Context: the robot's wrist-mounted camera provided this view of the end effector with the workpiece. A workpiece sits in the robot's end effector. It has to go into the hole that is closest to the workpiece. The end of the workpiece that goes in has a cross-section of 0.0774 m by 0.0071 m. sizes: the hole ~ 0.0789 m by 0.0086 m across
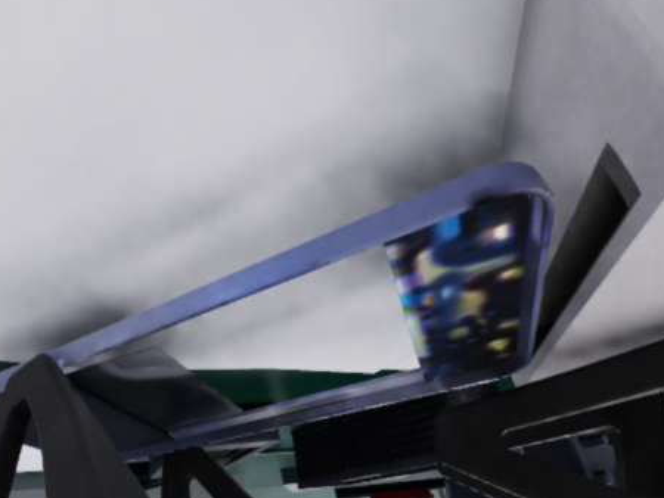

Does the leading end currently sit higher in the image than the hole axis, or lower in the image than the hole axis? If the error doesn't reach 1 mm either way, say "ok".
Higher

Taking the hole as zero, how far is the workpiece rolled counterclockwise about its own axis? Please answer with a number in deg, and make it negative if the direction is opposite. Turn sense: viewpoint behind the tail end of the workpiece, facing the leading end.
11

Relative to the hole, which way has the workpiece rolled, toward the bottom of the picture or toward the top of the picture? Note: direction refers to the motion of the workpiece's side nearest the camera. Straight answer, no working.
Up

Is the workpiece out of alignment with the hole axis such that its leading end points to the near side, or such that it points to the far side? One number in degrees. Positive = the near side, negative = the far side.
1

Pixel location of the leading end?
(535, 288)

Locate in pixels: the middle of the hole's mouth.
(554, 291)

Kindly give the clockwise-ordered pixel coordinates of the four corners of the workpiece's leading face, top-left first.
(542, 159), (561, 186), (531, 366), (521, 345)

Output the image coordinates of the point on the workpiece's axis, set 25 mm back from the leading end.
(411, 325)

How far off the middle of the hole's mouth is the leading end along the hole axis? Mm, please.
3 mm

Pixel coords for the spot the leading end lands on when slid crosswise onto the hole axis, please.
(538, 296)

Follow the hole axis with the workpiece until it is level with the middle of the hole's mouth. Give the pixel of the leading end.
(552, 284)
